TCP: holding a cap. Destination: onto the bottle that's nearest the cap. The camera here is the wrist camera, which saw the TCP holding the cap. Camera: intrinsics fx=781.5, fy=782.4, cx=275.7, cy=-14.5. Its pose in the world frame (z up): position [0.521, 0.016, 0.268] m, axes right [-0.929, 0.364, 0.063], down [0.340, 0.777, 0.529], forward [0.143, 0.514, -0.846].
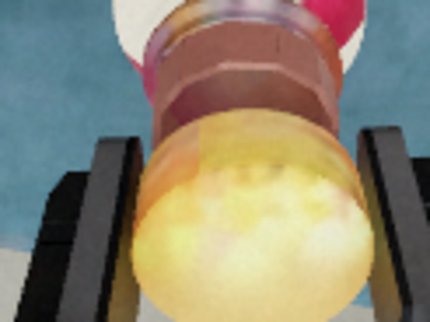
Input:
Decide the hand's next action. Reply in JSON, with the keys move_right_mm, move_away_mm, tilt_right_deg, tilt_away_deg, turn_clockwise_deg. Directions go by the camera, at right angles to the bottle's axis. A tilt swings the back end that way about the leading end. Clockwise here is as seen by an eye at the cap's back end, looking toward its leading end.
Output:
{"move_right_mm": -0.1, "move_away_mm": -9.4, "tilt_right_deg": 1, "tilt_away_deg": 6, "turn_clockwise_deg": 0}

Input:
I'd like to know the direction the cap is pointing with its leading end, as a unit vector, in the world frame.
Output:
[0.03, 0.11, -0.99]

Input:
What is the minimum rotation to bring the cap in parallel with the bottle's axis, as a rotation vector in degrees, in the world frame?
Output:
[-6, 2, 0]

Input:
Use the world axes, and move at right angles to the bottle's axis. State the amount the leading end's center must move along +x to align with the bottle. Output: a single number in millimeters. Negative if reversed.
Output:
-3.2

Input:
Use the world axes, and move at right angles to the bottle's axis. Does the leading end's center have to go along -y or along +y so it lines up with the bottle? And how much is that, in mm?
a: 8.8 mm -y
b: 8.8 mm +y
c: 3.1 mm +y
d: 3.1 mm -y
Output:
a

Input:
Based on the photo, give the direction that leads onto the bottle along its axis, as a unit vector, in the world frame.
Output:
[0.00, 0.00, -1.00]
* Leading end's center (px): (249, 193)
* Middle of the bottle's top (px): (245, 136)
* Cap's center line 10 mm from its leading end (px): (250, 234)
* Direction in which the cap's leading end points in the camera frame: [-0.05, -0.43, 0.90]
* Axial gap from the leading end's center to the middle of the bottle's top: 4.4 mm
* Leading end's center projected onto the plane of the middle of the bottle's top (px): (248, 175)
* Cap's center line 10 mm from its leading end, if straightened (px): (251, 239)
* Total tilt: 6 degrees
